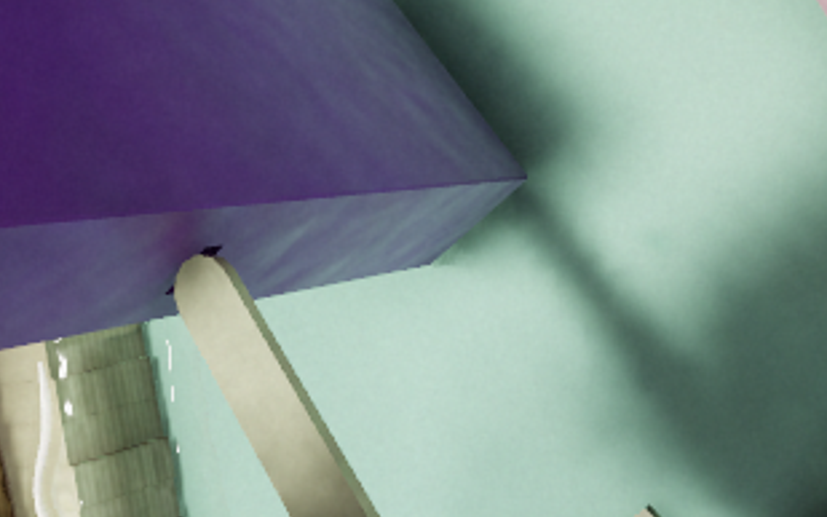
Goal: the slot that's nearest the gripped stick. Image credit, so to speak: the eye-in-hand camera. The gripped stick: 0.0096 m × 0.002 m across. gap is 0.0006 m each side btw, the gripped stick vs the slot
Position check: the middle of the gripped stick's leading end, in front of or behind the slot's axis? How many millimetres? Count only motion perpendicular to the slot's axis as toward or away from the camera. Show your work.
Leading end at [189, 261], slot at [193, 270]
Gap along the axis ≈ 0.6 mm
Pushed straight in, it lands at [187, 257]
Its miss has a component of 14.5 px toward the viewer
Scale that way ≈ 2.89 px/mm
Offset = 14.5 / 2.89 = 5.0 mm
Answer: In front, 5.0 mm

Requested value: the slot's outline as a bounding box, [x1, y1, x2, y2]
[164, 244, 223, 295]

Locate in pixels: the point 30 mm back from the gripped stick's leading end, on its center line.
[310, 475]

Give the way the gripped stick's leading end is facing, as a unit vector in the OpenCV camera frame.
[-0.48, -0.78, 0.40]

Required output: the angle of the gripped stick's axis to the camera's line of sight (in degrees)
68°

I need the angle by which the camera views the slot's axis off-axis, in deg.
69°
